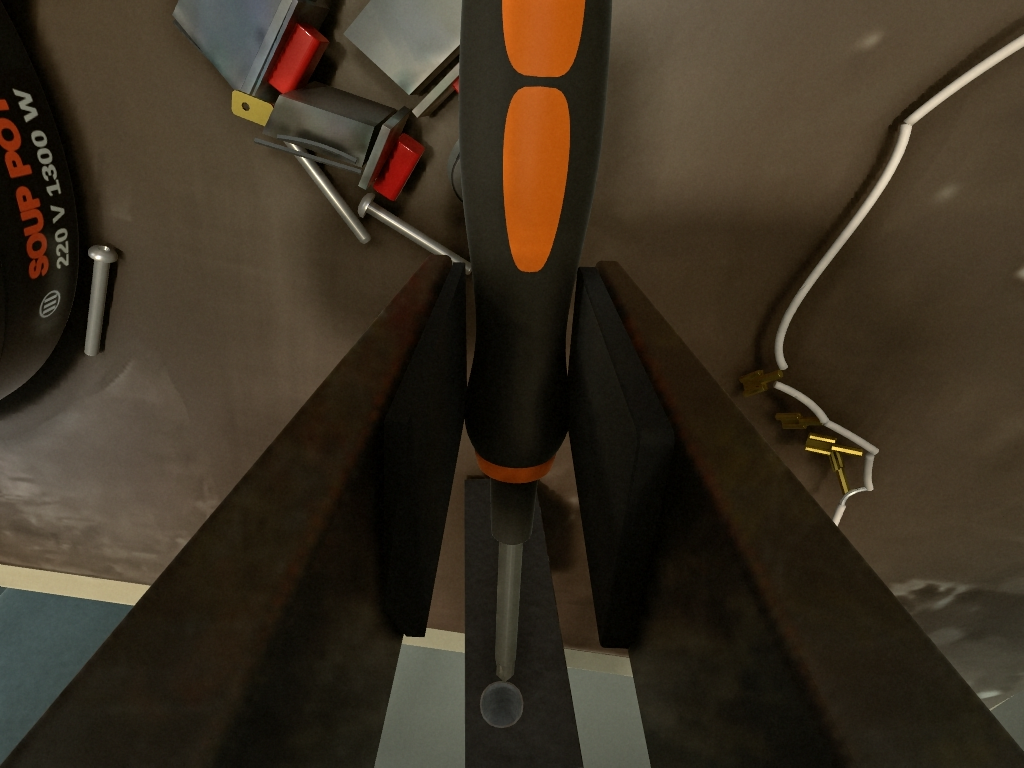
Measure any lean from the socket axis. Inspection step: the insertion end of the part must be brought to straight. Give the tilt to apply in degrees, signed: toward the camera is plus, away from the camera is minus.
-9°
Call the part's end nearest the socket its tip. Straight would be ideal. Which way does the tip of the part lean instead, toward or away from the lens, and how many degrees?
Toward the lens, 9°
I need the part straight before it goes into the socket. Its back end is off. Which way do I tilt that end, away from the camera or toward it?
Toward the camera.
